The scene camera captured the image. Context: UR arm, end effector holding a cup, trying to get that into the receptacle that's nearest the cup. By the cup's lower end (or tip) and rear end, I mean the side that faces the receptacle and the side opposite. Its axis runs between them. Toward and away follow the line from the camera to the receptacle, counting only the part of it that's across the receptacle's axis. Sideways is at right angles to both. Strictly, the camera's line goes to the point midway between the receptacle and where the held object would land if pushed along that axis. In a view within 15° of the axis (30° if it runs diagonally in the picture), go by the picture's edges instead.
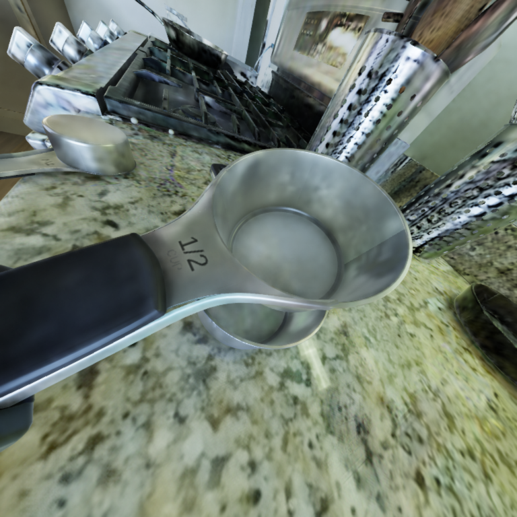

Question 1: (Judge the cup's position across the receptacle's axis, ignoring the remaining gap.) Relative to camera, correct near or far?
Near
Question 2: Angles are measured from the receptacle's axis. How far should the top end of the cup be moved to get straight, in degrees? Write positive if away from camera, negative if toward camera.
+15.1°
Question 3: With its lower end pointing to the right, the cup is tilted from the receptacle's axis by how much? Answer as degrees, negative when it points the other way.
6.0
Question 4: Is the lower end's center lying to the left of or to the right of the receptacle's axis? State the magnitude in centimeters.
0.4 cm right
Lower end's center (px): [285, 252]
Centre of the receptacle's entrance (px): [267, 265]
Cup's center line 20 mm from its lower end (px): [297, 229]
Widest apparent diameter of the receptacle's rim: 148 px
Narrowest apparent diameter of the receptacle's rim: 115 px
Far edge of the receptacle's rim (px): [292, 233]
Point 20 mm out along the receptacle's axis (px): [283, 243]
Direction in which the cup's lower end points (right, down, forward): [-0.11, 0.46, 0.88]
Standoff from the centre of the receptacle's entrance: 1.2 cm
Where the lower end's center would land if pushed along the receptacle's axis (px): [276, 263]
